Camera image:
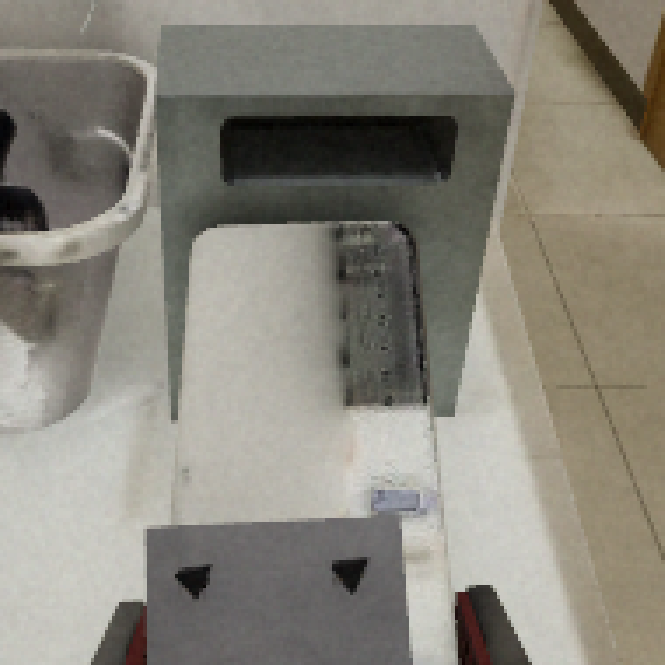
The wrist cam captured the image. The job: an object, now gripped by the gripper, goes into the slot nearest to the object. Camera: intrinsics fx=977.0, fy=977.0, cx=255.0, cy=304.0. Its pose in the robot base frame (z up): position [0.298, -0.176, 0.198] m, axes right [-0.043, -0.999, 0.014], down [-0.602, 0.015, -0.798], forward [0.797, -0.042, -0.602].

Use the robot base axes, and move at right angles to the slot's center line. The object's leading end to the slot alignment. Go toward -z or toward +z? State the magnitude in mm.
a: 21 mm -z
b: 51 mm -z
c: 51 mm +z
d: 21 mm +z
d
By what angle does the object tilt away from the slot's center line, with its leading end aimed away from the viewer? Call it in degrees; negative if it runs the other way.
-20.1
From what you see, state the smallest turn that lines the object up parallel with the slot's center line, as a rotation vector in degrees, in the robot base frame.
[0, 21, 3]
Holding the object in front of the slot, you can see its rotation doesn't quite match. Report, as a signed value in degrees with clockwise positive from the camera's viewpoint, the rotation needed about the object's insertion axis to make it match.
+5.9 degrees
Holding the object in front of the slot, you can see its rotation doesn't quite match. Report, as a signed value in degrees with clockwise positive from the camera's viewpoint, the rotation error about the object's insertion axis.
-5.9 degrees
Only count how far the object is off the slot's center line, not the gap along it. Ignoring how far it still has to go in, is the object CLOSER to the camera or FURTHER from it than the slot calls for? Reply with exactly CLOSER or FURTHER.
FURTHER
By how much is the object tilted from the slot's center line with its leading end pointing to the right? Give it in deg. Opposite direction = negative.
7.2
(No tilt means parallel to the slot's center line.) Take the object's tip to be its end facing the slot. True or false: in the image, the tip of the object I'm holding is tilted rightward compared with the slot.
True
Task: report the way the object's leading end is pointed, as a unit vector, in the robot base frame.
[0.93, -0.05, 0.36]
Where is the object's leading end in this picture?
x=304, y=237
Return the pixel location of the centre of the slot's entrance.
x=338, y=151
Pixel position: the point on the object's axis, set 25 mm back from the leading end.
x=305, y=325
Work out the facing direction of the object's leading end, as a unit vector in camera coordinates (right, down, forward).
[0.01, -0.85, 0.53]
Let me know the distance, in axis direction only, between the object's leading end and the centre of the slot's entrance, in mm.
5
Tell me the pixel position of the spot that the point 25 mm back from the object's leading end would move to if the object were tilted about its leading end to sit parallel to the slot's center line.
x=313, y=298
